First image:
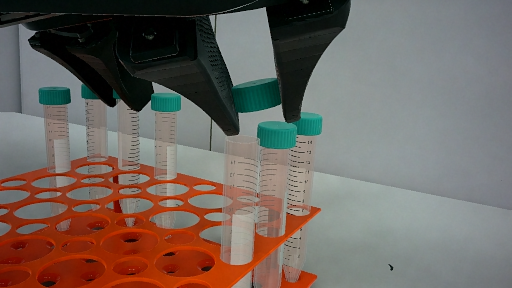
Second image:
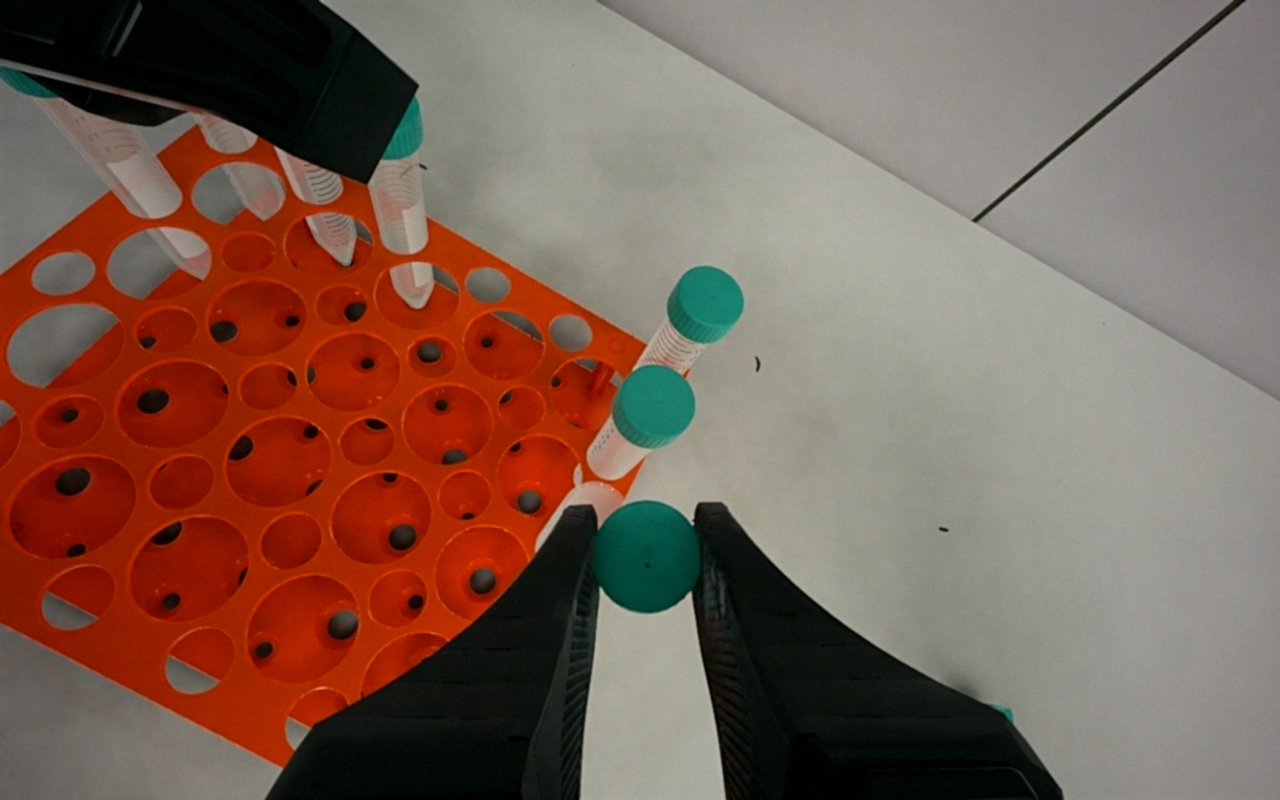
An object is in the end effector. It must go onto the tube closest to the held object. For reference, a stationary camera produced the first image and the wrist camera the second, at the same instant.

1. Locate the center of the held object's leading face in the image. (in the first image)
(259, 106)
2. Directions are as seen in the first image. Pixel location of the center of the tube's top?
(242, 138)
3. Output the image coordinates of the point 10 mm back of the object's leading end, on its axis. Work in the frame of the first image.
(254, 84)
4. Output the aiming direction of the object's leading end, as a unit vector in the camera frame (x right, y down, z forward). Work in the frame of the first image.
[0.20, 0.95, 0.24]
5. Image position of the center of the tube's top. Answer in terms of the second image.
(595, 515)
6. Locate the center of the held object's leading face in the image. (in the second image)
(646, 559)
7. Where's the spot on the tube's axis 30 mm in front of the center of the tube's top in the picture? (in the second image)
(623, 490)
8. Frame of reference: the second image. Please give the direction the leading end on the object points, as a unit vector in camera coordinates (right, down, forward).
[-0.01, 0.35, 0.94]
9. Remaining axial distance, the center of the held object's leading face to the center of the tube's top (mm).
17.8 mm
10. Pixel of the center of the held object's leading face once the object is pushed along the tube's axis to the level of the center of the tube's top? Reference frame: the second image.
(626, 565)
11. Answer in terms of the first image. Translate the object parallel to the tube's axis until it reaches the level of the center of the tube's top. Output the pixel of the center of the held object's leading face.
(257, 145)
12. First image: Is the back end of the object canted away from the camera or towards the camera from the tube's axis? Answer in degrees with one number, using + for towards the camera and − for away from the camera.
0
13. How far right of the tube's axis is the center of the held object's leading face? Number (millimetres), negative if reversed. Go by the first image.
+7.0
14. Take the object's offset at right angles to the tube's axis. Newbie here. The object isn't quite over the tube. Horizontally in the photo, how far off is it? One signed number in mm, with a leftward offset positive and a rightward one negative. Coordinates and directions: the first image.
-7.0 mm
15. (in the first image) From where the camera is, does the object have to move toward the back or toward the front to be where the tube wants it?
back
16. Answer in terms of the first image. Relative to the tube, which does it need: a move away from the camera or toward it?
away
